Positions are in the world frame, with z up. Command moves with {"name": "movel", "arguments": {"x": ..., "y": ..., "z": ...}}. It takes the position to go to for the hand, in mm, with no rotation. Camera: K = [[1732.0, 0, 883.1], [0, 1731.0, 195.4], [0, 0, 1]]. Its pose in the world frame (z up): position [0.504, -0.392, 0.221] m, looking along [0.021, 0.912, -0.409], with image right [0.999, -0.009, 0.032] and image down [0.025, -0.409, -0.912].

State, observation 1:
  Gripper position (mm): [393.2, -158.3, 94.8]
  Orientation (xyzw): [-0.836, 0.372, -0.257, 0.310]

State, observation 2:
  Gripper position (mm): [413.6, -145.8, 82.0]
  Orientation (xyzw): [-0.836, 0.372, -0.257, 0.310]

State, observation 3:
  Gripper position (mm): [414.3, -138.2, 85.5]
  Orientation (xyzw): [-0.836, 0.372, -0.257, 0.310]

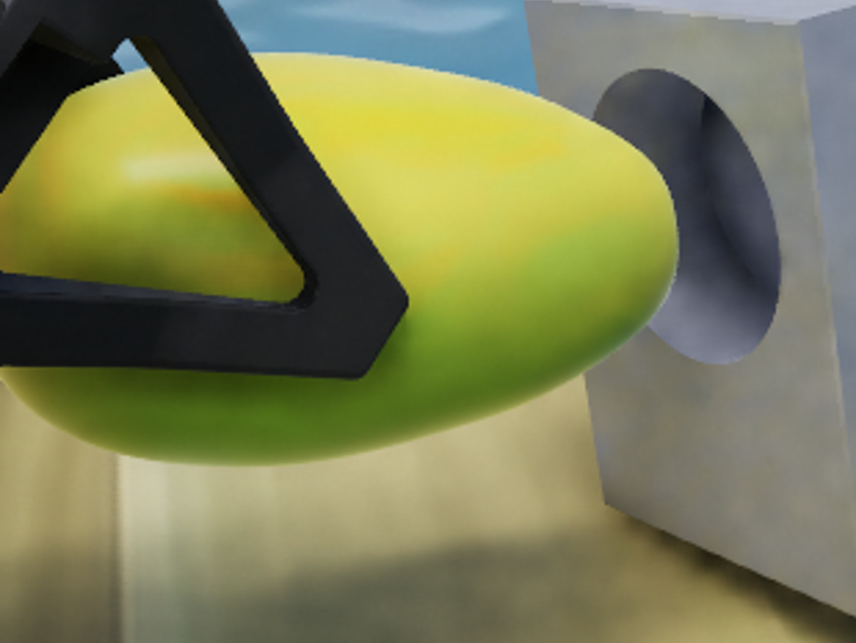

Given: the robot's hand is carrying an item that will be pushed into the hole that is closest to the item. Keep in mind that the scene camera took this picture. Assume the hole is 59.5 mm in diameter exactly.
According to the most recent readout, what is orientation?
[-0.836, 0.372, -0.257, 0.310]
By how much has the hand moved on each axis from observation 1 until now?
[21.1, 20.1, -9.3]
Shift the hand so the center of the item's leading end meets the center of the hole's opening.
{"name": "movel", "arguments": {"x": 419.6, "y": -129.2, "z": 85.5}}
